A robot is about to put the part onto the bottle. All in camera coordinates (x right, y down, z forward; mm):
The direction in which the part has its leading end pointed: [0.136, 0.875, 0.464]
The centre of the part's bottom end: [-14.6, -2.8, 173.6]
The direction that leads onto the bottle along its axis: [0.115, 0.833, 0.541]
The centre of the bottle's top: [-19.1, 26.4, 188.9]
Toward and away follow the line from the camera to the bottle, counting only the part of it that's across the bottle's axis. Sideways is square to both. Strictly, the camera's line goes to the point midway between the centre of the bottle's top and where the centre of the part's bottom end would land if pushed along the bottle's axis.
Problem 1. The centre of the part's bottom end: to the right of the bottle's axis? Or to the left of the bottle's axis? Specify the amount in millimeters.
right, 8.7 mm
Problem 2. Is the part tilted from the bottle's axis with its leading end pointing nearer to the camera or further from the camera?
nearer
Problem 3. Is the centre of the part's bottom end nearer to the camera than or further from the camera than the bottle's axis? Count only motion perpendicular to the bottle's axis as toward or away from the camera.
further
